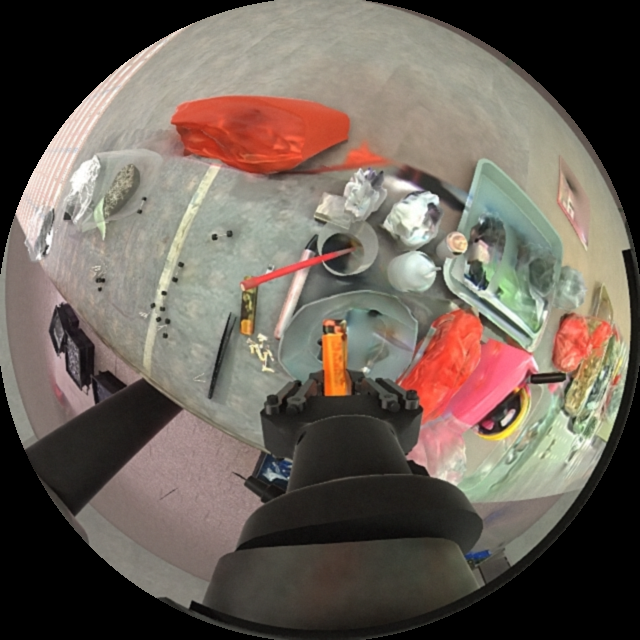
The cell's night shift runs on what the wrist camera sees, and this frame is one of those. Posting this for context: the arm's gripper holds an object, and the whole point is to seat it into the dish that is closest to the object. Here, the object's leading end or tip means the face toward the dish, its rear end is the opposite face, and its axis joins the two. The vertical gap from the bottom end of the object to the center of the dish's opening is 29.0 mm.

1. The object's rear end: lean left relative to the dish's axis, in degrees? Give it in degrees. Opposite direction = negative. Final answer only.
0
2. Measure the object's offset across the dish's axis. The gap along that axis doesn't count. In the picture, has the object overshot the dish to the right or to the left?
It has overshot to the left.
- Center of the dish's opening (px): [350, 346]
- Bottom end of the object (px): [334, 358]
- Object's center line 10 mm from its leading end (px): [335, 361]
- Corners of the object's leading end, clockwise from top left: [322, 319], [346, 318], [345, 393], [323, 393]
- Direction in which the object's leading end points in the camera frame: [0.03, -0.15, 0.99]
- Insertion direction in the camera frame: [0.02, -0.15, 0.99]
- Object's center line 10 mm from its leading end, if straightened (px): [335, 361]
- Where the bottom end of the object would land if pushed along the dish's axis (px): [333, 350]
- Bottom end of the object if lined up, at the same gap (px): [353, 353]
